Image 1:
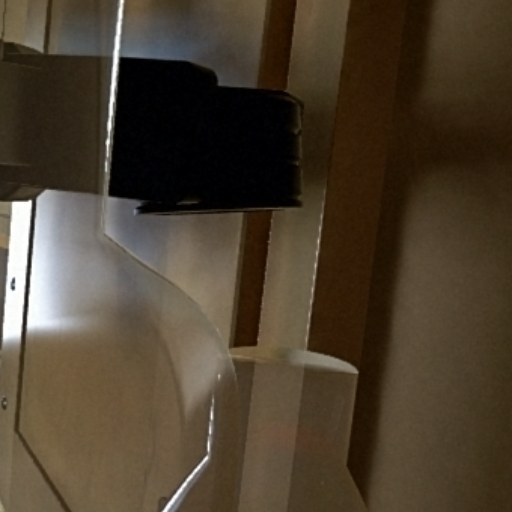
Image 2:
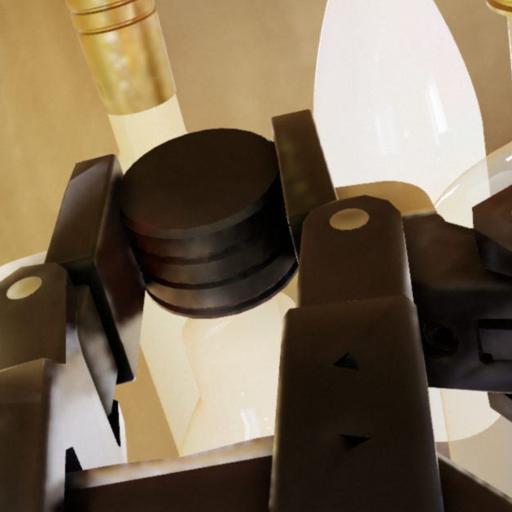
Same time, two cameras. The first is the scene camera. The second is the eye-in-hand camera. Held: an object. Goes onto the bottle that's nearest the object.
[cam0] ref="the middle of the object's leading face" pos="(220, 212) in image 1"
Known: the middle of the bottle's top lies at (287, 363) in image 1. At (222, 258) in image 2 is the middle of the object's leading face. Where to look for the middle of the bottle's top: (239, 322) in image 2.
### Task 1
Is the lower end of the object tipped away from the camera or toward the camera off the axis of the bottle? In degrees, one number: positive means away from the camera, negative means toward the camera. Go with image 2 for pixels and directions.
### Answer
10
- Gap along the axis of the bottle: 25 mm
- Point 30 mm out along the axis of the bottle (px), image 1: (307, 193)
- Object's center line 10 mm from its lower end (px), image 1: (217, 155)
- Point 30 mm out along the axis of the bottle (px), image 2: (203, 198)
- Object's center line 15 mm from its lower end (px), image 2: (202, 193)
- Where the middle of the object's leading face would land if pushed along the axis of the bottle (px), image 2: (253, 366)
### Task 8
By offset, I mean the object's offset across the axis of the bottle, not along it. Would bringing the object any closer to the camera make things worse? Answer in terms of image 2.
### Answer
Yes
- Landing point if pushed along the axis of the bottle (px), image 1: (205, 348)
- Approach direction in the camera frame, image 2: [0.25, 0.87, 0.43]
